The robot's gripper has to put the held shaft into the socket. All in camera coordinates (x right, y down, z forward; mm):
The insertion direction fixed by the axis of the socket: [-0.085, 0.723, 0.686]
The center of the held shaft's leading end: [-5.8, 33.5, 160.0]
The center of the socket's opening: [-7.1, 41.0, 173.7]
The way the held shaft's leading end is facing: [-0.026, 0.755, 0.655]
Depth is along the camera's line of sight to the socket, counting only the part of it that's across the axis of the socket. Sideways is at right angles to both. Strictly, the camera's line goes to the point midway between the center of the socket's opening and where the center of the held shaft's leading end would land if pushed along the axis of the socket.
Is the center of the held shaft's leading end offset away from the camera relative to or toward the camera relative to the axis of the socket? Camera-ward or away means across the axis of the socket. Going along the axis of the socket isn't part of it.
Toward
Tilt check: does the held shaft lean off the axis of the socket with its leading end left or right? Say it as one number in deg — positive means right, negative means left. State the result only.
4
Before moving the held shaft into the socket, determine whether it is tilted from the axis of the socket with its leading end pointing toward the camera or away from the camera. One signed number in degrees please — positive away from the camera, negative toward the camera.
-2
